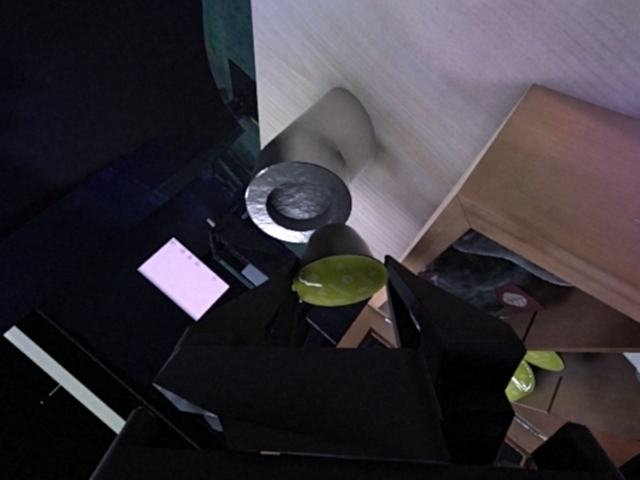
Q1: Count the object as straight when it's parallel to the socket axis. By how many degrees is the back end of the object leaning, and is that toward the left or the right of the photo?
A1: 4°, toward the right.
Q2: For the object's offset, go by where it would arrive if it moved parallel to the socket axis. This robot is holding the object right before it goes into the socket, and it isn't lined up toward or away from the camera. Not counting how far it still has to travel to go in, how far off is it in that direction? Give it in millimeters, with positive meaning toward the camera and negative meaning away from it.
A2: -8 mm
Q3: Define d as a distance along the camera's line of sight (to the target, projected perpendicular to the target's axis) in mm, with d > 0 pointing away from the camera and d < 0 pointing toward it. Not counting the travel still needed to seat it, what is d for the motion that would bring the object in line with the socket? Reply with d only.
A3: -8
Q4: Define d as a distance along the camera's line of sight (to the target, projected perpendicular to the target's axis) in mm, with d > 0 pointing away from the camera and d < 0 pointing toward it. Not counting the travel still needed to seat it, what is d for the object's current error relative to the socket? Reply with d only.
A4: 8
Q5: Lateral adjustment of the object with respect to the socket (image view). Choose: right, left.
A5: Left
